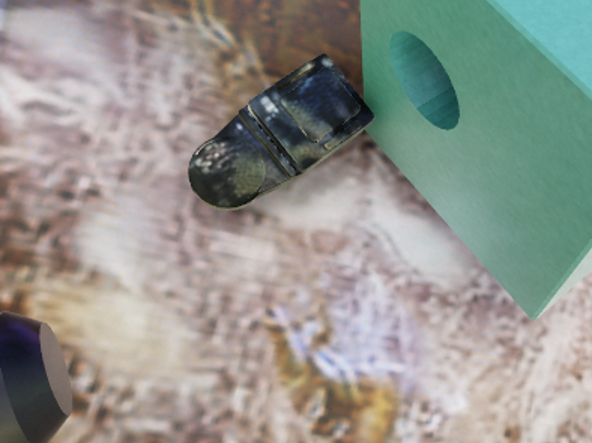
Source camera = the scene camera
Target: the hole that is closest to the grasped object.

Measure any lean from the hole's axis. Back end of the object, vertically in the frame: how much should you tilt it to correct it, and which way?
16°, down
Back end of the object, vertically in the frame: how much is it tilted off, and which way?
16°, up
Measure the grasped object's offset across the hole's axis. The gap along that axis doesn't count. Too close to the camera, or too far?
Too close.
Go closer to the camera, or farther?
Farther.
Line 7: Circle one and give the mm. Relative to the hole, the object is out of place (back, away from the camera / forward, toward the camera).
Forward, toward the camera, 2.0 mm
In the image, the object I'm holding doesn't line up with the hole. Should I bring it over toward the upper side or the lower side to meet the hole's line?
upper
